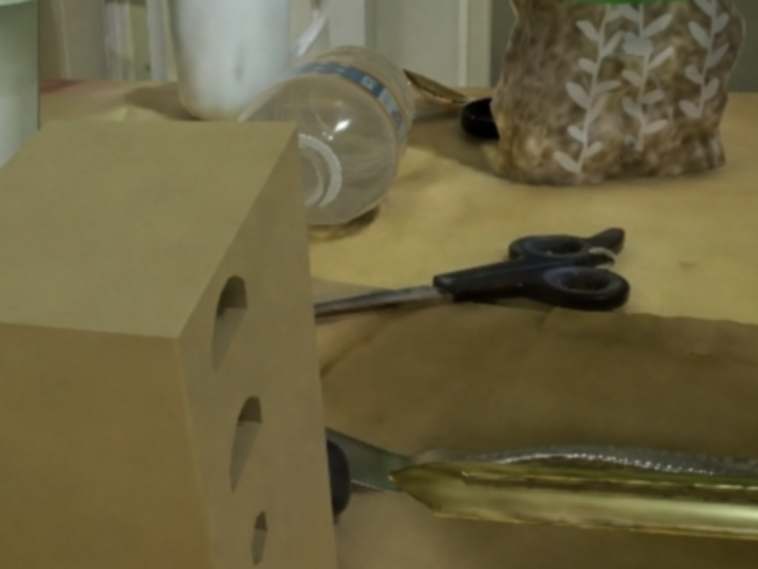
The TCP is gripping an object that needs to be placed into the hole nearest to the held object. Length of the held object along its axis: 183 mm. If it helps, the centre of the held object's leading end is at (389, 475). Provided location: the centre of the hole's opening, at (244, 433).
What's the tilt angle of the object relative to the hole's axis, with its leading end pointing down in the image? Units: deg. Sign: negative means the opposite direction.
2

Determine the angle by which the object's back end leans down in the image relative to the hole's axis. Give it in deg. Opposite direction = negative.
-2

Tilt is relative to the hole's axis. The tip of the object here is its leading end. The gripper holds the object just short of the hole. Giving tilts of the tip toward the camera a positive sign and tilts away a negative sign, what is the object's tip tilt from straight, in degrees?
-2°

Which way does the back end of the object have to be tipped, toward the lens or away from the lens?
Away from the lens

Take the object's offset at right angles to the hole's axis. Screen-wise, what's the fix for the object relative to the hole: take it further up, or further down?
Take it further up on the screen.

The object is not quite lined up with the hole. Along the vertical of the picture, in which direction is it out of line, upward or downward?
Downward

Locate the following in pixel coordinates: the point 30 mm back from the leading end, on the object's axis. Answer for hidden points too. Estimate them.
(639, 500)

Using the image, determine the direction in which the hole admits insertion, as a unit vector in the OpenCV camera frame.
[-0.93, -0.05, 0.38]

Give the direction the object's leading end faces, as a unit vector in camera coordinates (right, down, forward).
[-0.92, -0.01, 0.40]

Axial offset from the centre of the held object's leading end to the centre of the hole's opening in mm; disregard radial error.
19.8 mm

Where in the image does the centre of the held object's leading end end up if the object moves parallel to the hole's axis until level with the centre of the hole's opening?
(245, 456)

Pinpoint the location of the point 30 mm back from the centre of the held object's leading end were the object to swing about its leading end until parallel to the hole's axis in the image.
(638, 508)

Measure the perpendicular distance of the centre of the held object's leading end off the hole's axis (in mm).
3.5 mm
